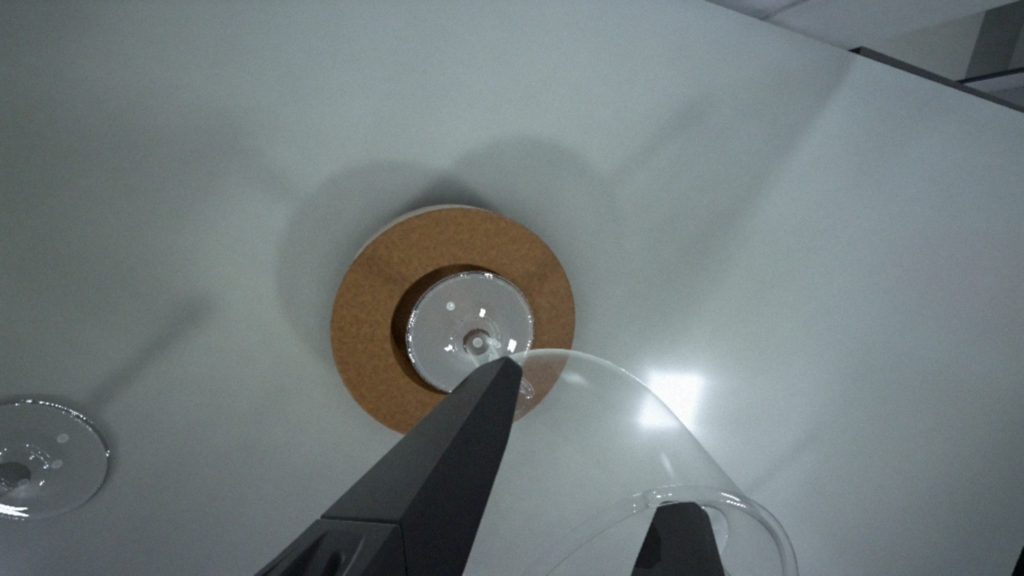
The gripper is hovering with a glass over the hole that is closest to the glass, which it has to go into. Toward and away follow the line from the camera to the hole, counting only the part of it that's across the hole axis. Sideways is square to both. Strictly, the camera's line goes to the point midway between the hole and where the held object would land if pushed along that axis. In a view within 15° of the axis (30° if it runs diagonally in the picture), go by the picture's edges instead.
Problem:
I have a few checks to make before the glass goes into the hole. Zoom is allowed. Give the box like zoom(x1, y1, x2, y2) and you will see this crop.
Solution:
zoom(270, 66, 780, 576)
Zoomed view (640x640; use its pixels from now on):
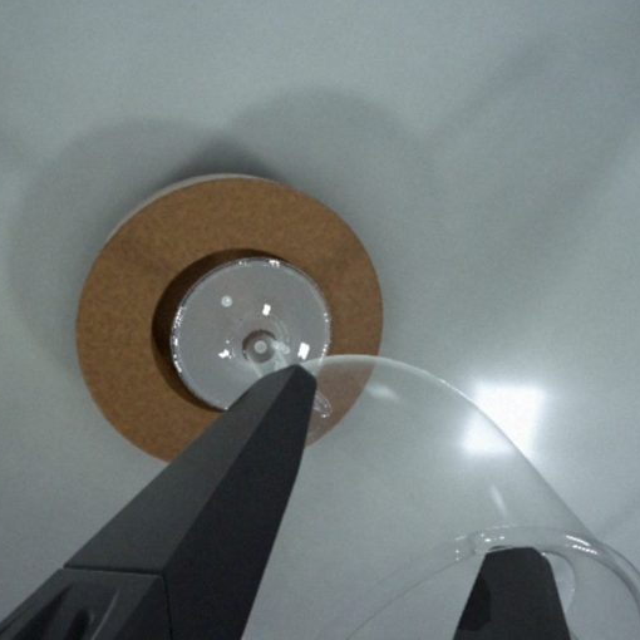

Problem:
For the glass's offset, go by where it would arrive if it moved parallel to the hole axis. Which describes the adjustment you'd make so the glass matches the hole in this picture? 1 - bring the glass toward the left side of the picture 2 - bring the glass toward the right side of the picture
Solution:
1

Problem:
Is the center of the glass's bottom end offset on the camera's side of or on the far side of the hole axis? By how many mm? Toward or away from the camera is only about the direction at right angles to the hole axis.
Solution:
far side, 2.8 mm
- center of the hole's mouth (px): [240, 333]
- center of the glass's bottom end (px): [253, 336]
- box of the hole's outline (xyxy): [150, 248, 323, 413]
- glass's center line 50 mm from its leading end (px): [286, 396]
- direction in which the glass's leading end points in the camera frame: [-0.26, -0.22, 0.94]
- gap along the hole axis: 0.7 mm
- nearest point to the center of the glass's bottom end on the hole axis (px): [240, 334]
